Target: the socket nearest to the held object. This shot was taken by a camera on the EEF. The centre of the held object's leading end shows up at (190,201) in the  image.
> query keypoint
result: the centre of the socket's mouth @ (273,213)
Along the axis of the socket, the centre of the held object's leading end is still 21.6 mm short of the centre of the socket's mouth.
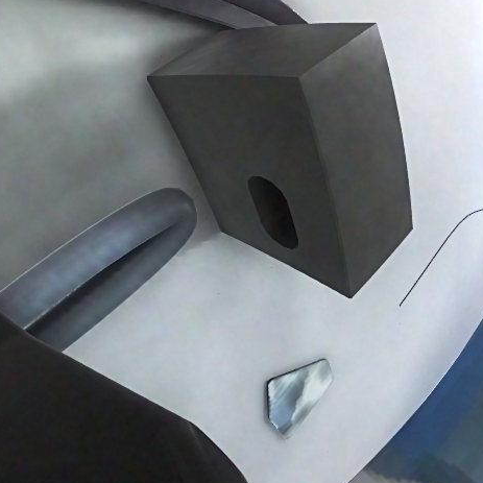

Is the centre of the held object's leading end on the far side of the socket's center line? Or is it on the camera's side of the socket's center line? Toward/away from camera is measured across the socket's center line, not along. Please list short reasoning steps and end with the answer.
Leading end at (190,201), socket at (273,213)
Gap along the axis ≈ 21.6 mm
Pushed straight in, it lands at (251,153)
Its miss has a component of 20.8 px towards the camera
Scale that way ≈ 1.84 px/mm
Offset = 20.8 / 1.84 = 11.3 mm
=> camera's side

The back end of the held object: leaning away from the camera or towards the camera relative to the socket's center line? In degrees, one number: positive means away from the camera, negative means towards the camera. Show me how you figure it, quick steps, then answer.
Leading end at (190,201)
30 mm back along its center line: (91,277)
If it were straight, that would be at (91,279)
The difference has a component of 1.2 px towards the camera
At about 0.54 px/mm, that's 1.2 / 0.54 = 2.2 mm
Its back end leans asin(2.2 / 30) = 4° that way, so its leading end points away from the camera
=> -4

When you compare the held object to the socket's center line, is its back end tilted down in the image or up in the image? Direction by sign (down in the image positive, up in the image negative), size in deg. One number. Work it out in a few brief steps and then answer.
Leading end at (190,201)
30 mm back along its center line: (91,277)
If it were straight, that would be at (91,279)
The difference has a component of 0.8 px up in the image
At about 4.5 px/mm, that's 0.8 / 4.5 = 0.2 mm
Its back end leans asin(0.2 / 30) = 0° that way
=> 0

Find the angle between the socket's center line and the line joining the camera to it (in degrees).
61°
